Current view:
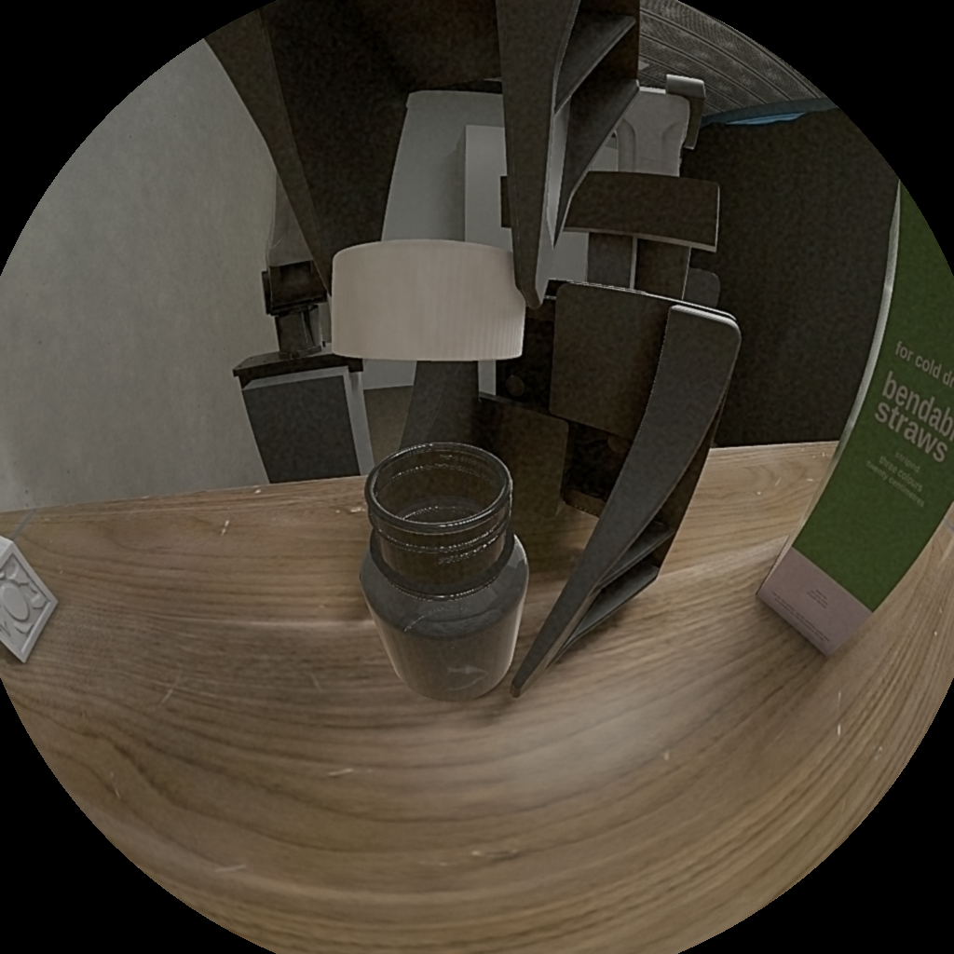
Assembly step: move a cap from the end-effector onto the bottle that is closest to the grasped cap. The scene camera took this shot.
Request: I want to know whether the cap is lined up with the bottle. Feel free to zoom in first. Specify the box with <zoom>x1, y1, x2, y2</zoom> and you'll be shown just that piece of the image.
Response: <zoom>260, 200, 690, 630</zoom>
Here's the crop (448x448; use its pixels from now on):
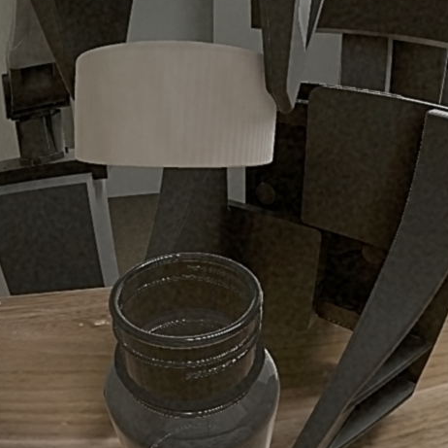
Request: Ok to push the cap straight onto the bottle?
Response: No. Tilt the cap's top 4° to the left and 8° toward the viewer, pivoting on its lower end. Shift the cap 1 mm to the right and 5 mm toward the viewer. Then guide it straight on.
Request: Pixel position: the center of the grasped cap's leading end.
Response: (173, 154)
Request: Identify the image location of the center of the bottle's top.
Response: (184, 289)
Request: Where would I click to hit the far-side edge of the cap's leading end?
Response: (173, 146)
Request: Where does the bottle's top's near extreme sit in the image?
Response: (189, 342)
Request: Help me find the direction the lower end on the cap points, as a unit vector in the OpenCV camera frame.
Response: [-0.07, 0.89, 0.44]
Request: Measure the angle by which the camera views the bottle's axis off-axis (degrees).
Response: 55°
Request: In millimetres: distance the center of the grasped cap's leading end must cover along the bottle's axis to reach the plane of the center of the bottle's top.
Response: 28 mm
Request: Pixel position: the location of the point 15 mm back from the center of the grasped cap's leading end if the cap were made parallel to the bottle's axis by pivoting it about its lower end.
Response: (171, 76)
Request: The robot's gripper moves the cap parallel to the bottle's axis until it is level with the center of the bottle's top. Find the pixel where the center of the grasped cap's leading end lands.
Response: (180, 276)
